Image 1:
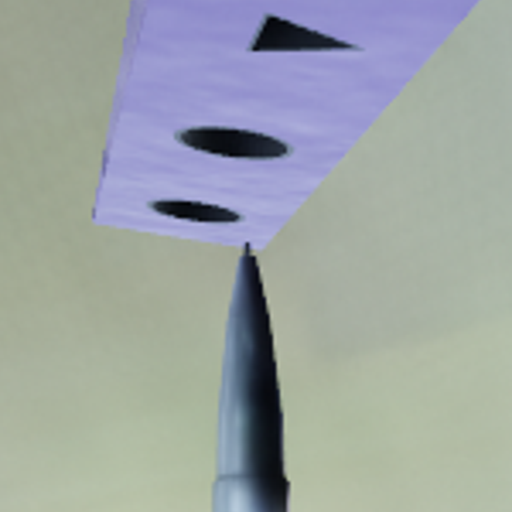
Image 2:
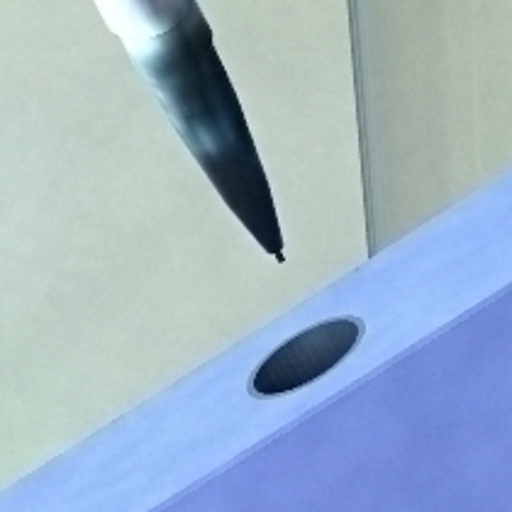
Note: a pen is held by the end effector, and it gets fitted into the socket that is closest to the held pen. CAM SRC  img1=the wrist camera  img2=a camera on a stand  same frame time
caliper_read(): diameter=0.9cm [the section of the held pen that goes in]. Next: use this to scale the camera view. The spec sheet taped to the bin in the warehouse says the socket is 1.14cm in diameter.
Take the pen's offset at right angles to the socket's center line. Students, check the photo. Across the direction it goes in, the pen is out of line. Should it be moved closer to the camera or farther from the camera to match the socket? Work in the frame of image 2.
Farther

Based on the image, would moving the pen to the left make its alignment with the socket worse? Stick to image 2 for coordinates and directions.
No

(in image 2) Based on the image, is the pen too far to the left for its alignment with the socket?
No

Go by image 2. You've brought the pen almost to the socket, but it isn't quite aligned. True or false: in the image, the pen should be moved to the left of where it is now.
True

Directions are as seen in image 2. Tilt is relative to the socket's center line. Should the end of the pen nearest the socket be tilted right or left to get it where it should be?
right

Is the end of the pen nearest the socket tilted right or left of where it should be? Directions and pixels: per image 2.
left

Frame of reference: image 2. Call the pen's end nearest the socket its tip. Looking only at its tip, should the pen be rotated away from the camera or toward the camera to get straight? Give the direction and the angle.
Toward the camera, 11°
